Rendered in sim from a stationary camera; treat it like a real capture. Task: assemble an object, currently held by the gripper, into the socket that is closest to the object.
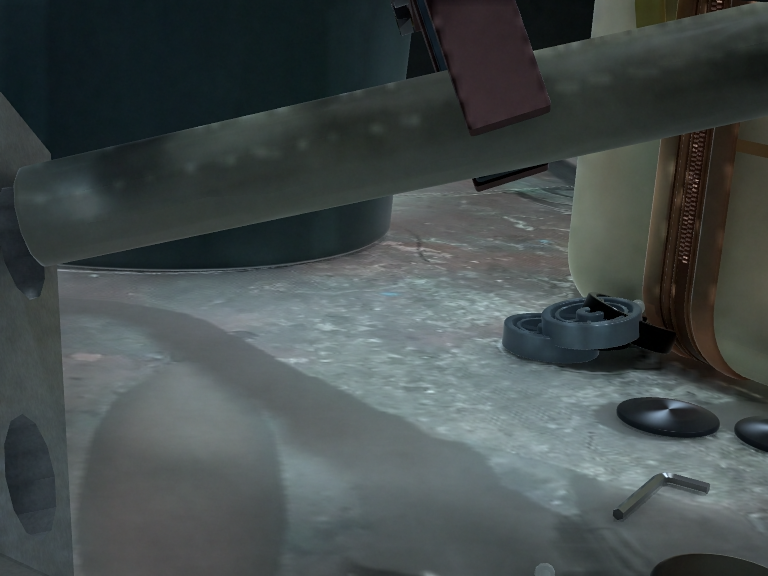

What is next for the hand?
Move the object 6.0 mm down in the image and 2.5 mm toward the camera. Then guide it straight in.
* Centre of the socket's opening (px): (21, 242)
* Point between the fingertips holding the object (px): (508, 143)
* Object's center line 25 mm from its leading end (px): (120, 198)
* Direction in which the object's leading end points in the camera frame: [-0.98, 0.21, 0.08]
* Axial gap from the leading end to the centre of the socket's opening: 3.5 mm
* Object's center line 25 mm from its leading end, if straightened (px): (120, 198)
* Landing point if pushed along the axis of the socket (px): (19, 220)
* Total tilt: 0°
